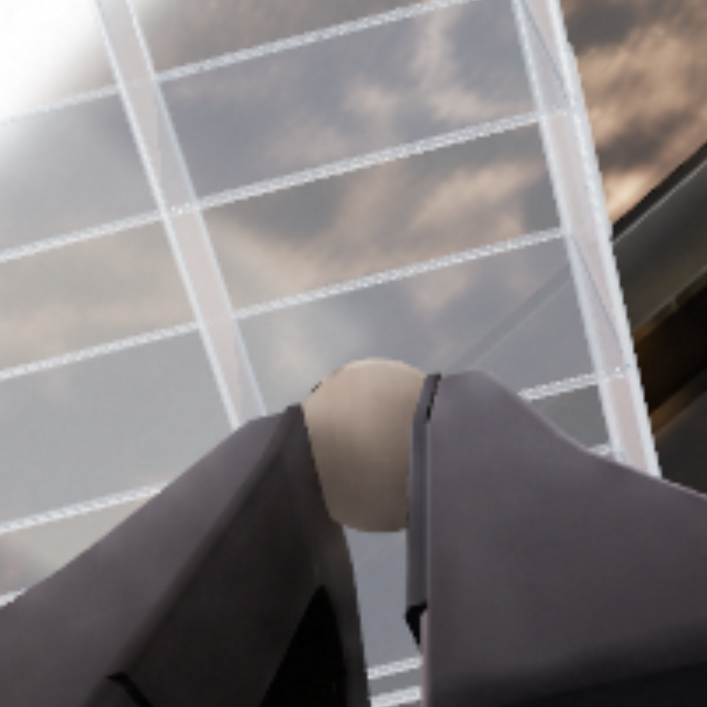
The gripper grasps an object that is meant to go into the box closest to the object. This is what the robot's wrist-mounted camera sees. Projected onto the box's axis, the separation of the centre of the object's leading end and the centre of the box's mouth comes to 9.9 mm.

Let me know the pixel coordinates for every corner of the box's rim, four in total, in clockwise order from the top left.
(170, 216), (569, 111), (625, 365), (252, 460)
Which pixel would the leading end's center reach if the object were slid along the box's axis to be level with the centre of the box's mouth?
(361, 354)
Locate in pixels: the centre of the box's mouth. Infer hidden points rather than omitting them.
(404, 293)
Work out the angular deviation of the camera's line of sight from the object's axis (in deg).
12
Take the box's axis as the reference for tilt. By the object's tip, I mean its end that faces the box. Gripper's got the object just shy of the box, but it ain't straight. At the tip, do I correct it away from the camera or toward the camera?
Toward
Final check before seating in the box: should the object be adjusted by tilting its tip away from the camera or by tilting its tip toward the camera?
It should be adjusted by tilting its tip 30° toward the camera.
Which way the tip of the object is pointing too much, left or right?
It points too much to the right.
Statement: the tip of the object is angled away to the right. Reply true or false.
true
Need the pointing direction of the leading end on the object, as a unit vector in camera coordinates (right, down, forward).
[0.12, -0.01, 0.99]
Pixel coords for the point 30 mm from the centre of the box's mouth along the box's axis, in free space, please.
(474, 574)
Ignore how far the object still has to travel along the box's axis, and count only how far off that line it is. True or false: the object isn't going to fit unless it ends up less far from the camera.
True
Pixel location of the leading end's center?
(379, 438)
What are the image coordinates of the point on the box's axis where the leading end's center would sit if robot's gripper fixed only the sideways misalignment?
(424, 374)
